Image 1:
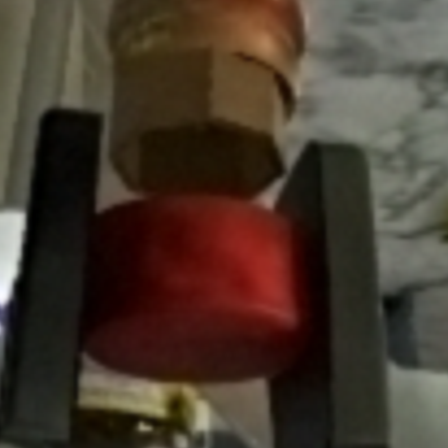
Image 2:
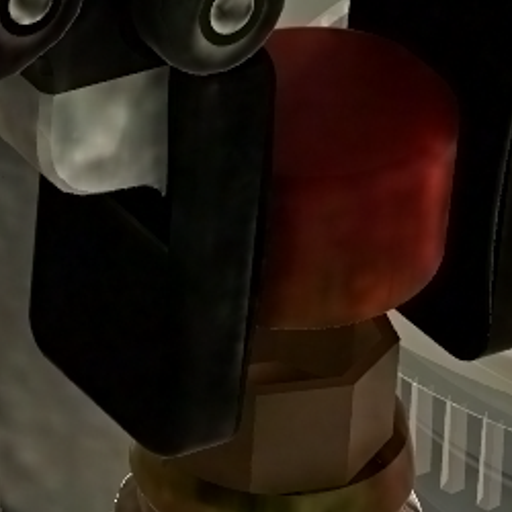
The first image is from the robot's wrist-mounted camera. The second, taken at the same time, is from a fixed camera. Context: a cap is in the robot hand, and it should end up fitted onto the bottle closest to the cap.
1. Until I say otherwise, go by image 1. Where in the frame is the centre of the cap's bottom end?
(189, 246)
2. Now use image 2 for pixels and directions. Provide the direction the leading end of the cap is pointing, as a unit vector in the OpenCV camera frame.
[-0.01, 0.85, 0.53]
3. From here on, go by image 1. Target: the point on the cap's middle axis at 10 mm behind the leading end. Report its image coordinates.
(185, 325)
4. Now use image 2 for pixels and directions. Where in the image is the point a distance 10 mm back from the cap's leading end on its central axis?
(302, 138)
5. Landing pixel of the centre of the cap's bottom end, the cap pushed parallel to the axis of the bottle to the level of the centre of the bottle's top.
(289, 341)
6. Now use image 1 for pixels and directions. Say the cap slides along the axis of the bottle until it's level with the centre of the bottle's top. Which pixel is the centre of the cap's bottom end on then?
(192, 176)
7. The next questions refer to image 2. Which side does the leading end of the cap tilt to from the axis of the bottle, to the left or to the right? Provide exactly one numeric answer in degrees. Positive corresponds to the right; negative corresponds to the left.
1
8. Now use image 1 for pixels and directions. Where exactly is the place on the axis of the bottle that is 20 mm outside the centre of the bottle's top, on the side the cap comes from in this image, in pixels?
(191, 321)
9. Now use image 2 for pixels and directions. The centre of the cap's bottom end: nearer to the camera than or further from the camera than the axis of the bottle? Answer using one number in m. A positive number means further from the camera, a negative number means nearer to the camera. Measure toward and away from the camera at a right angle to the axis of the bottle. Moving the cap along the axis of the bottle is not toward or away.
-0.0021
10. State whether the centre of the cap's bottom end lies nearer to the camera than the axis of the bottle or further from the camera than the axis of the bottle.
nearer
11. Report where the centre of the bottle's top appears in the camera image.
(270, 325)
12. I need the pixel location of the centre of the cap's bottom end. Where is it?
(296, 243)
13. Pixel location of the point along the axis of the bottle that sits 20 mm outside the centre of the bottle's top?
(285, 117)
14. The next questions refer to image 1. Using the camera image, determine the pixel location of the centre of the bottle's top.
(196, 165)
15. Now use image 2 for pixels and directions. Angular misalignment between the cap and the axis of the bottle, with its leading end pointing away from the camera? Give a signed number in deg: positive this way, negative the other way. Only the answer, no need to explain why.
0
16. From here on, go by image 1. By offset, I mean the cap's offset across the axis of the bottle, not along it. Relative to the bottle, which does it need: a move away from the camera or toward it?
toward
